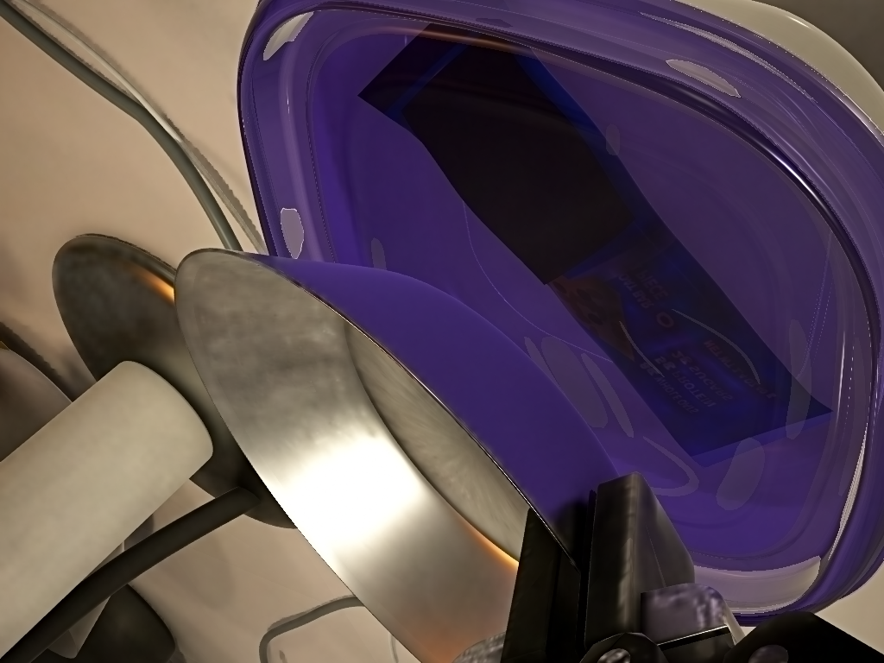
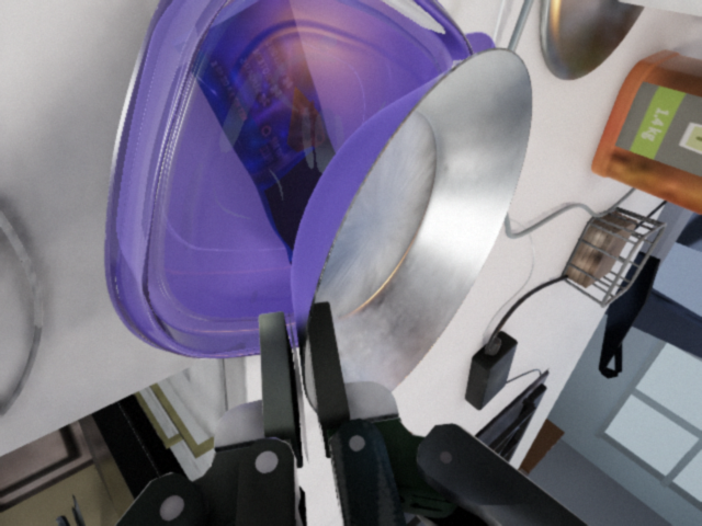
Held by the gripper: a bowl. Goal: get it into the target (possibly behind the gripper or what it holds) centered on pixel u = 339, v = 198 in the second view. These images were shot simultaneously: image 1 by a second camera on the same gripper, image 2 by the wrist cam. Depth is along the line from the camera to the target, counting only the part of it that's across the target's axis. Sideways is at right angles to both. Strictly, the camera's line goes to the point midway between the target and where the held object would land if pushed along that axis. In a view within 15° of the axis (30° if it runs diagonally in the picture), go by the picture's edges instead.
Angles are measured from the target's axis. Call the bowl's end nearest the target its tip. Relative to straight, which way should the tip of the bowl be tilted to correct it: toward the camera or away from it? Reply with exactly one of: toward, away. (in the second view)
away

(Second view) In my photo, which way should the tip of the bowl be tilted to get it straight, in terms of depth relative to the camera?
Away from the camera

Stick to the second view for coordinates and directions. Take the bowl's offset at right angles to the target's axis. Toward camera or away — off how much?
7.3 mm toward the camera.

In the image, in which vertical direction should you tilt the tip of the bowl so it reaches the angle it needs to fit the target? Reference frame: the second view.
Up

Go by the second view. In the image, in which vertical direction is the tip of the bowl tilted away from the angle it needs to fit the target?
Down

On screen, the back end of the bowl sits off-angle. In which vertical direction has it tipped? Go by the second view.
Up
